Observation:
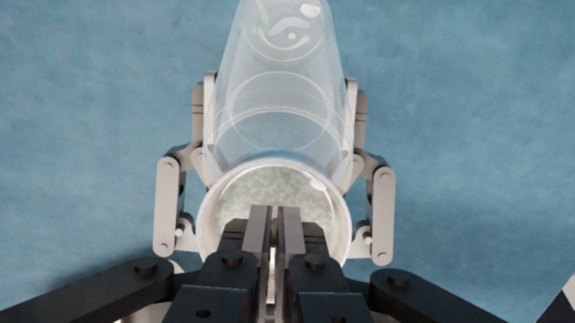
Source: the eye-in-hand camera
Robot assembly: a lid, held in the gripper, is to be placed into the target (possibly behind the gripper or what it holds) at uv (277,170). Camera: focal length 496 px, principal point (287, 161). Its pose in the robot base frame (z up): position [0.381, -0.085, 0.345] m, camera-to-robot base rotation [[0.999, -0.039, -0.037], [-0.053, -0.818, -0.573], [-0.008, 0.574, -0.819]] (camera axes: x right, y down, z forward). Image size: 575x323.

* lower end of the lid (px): (275, 210)
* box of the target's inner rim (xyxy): [211, 112, 344, 219]
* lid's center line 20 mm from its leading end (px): (273, 232)
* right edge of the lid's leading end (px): (340, 212)
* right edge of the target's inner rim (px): (343, 172)
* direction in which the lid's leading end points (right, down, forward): [0.00, -0.27, 0.96]
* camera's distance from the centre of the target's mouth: 20.2 cm
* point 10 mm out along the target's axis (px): (276, 185)
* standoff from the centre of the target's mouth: 25.2 mm
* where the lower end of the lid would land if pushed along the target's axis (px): (277, 169)
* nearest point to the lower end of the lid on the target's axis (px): (275, 210)
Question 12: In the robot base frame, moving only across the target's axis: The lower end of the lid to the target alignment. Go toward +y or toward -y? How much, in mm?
0.3 mm -y
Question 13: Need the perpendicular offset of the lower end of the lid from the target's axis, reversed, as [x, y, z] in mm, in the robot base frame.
[0.1, -0.3, 0.0]
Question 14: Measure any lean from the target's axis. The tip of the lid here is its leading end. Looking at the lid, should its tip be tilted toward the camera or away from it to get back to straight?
toward
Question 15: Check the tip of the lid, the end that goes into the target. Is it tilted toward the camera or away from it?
Away from it
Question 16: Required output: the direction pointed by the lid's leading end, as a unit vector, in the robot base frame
[-0.03, -0.33, -0.94]
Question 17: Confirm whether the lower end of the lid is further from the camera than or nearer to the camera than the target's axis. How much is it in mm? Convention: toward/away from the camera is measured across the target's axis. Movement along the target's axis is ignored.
0.2 mm nearer
